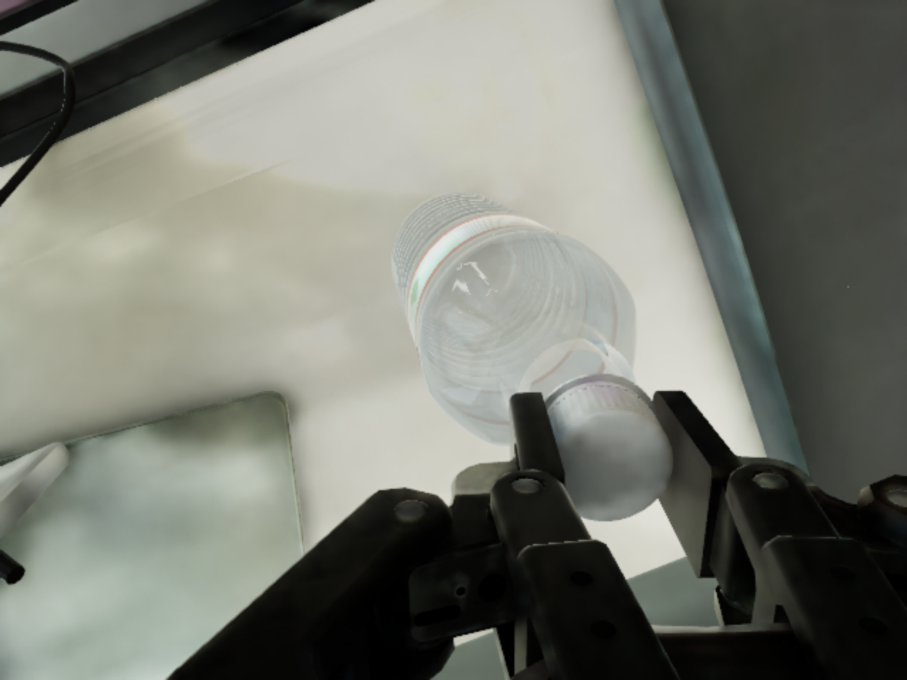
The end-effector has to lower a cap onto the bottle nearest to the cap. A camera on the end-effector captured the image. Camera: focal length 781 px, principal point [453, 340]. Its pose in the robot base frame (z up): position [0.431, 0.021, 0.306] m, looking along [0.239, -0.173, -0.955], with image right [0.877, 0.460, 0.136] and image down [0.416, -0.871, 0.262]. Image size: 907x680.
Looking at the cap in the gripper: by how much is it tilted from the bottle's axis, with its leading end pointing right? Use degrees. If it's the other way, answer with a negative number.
7

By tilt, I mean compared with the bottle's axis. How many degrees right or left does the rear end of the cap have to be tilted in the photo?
7° right.

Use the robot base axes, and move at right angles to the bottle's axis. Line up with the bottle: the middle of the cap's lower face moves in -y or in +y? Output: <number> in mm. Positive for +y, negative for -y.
4

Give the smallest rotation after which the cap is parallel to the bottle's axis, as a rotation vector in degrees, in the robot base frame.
[-7, 4, 0]

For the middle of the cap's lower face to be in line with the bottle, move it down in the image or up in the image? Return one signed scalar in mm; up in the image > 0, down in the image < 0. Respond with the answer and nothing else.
6

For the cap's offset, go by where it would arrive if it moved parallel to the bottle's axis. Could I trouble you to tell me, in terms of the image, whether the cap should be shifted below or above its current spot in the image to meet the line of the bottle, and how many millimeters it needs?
Above, 6 mm

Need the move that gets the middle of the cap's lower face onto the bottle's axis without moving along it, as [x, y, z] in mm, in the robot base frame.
[-5.7, 4.2, 0.0]

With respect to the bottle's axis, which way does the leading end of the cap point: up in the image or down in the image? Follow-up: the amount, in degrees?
Up, 4°

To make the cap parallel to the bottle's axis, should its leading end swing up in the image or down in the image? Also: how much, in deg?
Down, 4°

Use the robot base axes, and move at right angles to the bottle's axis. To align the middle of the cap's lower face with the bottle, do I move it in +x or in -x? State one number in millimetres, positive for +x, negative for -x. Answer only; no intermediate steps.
-6
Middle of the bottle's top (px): [577, 398]
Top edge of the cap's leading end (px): [598, 372]
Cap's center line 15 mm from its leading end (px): [608, 465]
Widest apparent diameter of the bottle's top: 102 px
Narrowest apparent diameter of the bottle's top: 92 px
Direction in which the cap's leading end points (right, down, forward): [-0.01, -0.34, 0.94]
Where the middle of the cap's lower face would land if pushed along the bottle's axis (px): [589, 424]
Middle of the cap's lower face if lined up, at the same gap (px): [582, 403]
